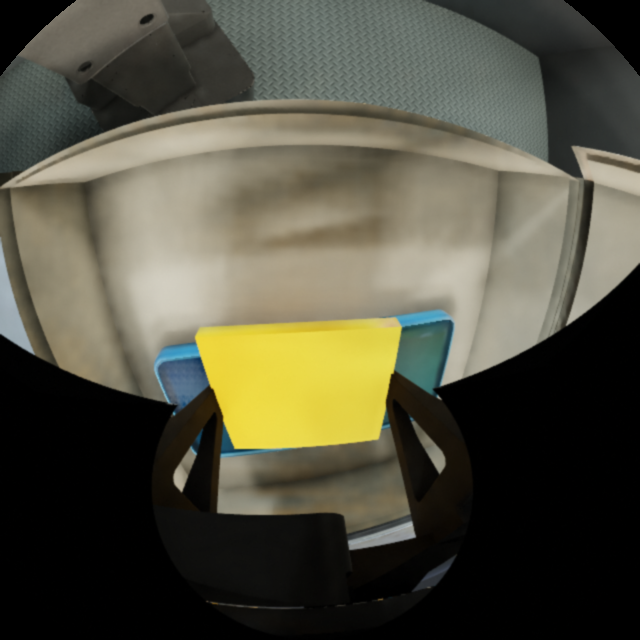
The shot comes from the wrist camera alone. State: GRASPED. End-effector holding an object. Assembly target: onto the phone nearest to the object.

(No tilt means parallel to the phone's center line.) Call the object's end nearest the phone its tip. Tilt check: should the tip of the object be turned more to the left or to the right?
left
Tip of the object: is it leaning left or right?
Right.
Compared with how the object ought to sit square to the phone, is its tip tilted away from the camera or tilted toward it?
Toward it
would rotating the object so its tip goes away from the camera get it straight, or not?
yes
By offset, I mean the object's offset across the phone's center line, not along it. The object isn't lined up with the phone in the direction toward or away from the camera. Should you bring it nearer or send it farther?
Farther
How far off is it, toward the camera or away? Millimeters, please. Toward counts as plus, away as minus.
+22 mm
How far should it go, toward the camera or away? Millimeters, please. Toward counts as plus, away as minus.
-22 mm
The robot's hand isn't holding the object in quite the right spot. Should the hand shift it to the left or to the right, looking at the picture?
It should shift it to the right.
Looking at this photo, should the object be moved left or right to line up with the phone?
It should be moved right.
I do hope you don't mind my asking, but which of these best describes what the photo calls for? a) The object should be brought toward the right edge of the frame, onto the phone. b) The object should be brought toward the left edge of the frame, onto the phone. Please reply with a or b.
a
